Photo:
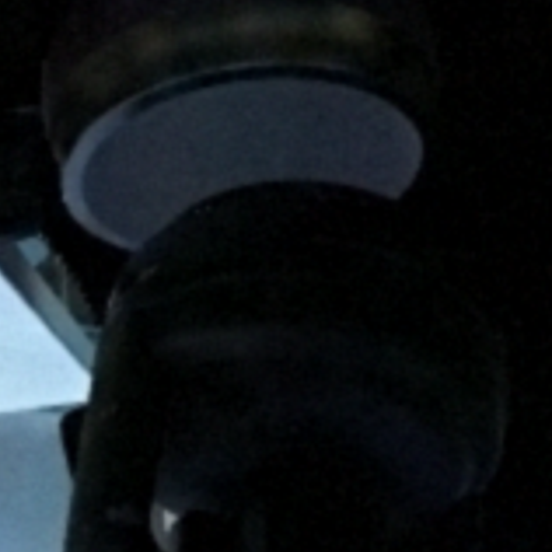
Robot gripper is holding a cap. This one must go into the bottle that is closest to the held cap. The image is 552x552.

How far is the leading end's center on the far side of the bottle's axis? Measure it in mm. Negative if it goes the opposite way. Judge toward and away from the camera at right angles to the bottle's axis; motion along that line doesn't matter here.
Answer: +7.5

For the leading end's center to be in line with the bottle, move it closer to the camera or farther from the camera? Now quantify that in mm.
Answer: 7.5 mm closer

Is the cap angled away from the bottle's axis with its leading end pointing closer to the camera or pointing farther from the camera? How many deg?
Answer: 21.1 degrees farther

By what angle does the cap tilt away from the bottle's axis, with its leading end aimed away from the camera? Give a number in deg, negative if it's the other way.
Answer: +21.1

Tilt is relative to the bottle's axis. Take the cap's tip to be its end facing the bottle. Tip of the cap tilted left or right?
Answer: Right

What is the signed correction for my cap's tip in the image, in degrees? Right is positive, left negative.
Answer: -11.4°
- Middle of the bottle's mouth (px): [252, 181]
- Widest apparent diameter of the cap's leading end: 344 px
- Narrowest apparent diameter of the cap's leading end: 227 px
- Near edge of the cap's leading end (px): [308, 180]
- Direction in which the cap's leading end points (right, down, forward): [0.10, -0.83, 0.55]
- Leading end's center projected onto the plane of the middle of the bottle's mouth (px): [290, 193]
